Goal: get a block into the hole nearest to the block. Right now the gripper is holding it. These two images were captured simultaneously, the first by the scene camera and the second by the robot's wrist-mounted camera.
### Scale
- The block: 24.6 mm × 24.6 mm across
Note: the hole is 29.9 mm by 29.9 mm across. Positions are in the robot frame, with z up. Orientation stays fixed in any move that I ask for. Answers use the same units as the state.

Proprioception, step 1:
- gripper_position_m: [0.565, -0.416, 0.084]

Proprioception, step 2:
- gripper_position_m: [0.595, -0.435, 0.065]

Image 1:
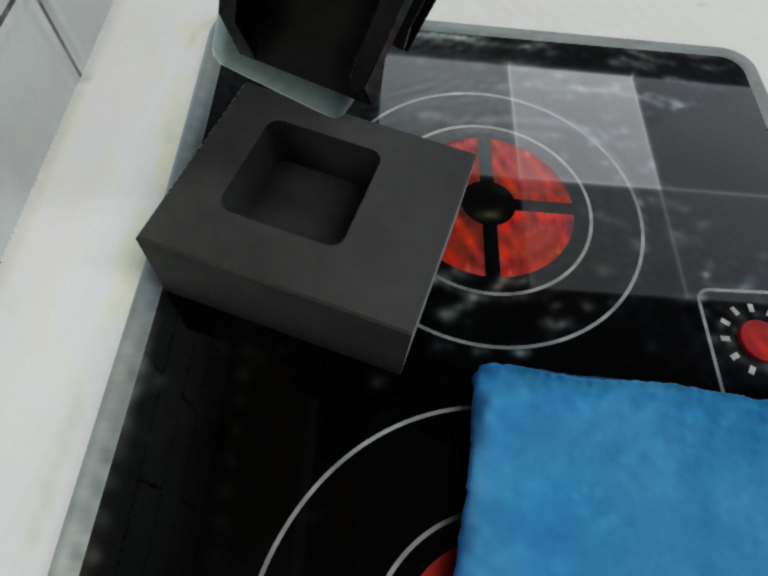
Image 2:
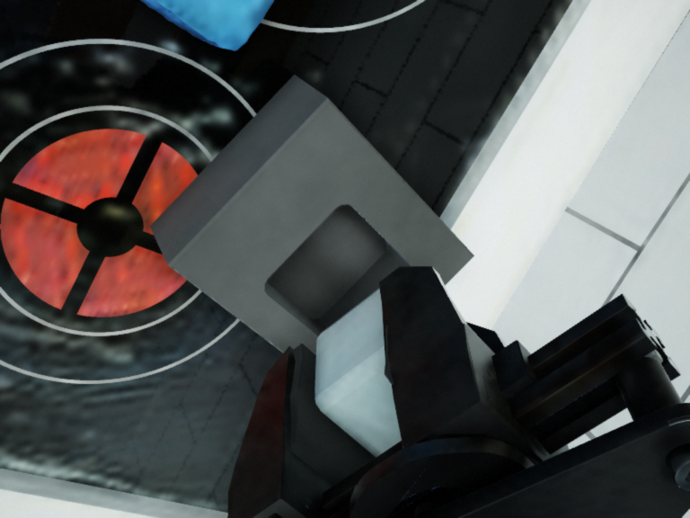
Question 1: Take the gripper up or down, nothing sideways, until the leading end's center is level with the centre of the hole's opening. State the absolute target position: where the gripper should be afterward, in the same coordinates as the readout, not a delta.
[0.595, -0.435, 0.033]
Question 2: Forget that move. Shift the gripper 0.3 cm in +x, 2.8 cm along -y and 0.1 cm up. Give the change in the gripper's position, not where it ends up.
[0.003, -0.028, 0.001]
